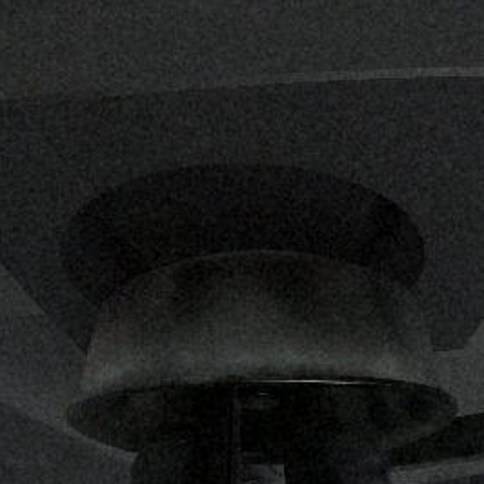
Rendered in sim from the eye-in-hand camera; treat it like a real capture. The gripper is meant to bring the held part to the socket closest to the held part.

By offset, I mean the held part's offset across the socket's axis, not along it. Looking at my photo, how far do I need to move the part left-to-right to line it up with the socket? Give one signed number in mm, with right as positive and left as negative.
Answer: -4 mm
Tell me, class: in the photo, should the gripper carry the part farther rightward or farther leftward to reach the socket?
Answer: It should carry it farther leftward.
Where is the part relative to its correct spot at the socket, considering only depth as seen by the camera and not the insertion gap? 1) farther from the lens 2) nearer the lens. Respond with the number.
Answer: 1
